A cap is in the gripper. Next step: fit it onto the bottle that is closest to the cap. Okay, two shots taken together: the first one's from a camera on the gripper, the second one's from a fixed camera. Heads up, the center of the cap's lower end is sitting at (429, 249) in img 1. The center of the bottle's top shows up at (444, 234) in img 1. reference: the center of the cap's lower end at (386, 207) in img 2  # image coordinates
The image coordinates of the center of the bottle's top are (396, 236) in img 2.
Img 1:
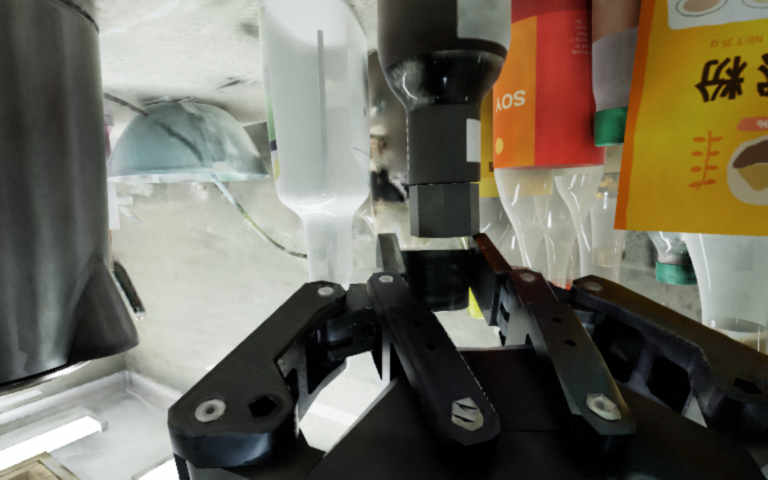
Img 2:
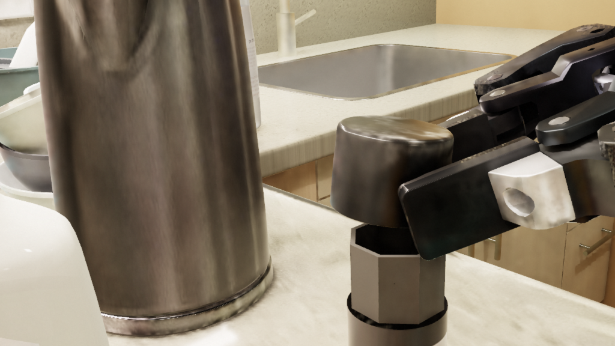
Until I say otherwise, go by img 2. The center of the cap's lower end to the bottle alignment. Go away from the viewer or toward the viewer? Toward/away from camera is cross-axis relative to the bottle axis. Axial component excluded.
Toward
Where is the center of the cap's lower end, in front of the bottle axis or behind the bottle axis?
Behind
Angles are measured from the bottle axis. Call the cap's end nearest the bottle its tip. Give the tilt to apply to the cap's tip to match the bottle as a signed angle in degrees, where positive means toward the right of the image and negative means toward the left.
+7°
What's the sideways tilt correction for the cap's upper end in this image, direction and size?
Left, 7°
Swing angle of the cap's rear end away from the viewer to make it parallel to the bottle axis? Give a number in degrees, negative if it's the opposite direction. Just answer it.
-3
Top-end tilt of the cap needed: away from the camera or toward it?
The top end needs tilting 3° toward the camera.
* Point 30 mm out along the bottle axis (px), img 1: (446, 304)
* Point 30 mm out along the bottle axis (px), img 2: (397, 135)
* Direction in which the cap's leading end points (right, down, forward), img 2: [-0.08, 0.95, 0.29]
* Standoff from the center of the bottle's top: 6.3 mm
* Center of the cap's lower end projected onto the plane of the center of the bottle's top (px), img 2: (386, 227)
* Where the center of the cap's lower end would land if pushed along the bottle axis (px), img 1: (428, 234)
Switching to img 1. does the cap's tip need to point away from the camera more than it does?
no
